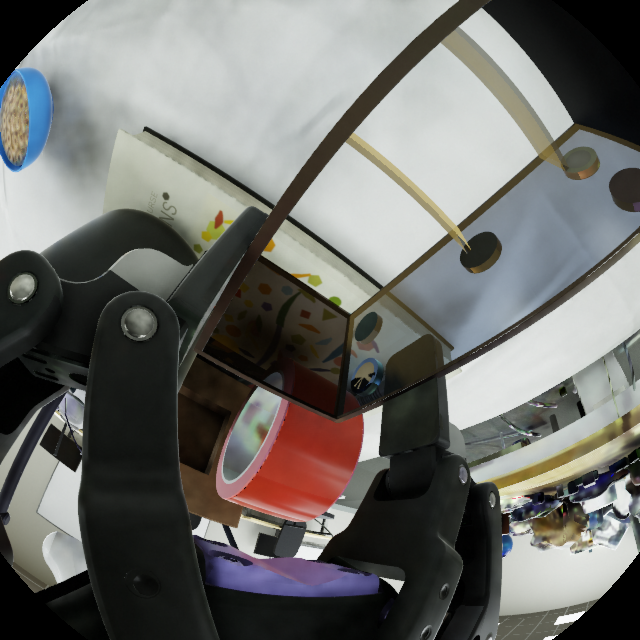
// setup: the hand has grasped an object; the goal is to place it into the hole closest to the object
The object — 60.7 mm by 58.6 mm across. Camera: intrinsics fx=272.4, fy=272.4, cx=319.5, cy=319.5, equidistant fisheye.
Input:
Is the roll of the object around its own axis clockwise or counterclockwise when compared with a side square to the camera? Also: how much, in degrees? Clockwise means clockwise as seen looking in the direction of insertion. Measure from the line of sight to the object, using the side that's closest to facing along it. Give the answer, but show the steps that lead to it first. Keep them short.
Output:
Across its leading end, its midline runs from [226, 293] to [345, 364]
Square to the camera, that would run from [240, 279] to [339, 383]
So it's rolled about 21° counterclockwise
So: Counterclockwise, 21°
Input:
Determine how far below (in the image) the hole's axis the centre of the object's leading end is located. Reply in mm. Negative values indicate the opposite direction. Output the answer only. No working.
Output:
-11.6
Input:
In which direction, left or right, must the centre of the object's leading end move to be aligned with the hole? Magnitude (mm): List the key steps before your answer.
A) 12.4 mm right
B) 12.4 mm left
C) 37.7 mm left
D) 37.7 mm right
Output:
Leading end at [289, 331], hole at [186, 425]
Gap along the axis ≈ 144.4 mm
Pushed straight in, it lands at [203, 416]
Its miss has a component of 14.7 px right
Scale that way ≈ 1.19 px/mm
Offset = 14.7 / 1.19 = 12.4 mm
So: B
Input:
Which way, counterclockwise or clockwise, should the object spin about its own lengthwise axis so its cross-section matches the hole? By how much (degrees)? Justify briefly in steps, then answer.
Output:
Across its leading end, its midline runs from [226, 293] to [345, 364]
Matched to the hole, that would run from [226, 292] to [345, 365]
So it's rolled about 1° counterclockwise
So: Clockwise, 1°
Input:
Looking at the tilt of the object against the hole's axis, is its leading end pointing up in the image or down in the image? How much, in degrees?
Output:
Up, 1°
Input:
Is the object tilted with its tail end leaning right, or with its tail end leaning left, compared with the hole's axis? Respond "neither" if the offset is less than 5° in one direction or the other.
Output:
neither
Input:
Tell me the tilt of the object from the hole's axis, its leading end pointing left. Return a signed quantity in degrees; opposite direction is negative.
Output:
-1
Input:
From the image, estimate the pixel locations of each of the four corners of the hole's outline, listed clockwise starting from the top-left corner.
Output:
[168, 376], [231, 412], [208, 475], [136, 439]
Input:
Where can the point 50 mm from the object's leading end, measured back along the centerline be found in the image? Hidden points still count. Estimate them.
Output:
[373, 252]
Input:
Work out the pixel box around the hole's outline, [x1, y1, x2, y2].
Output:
[136, 376, 231, 475]
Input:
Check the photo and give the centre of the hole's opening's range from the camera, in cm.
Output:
23.3 cm
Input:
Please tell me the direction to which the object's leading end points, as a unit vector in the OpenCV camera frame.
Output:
[-0.57, 0.51, 0.64]
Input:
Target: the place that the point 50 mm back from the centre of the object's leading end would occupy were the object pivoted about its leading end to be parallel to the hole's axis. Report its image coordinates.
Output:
[374, 251]
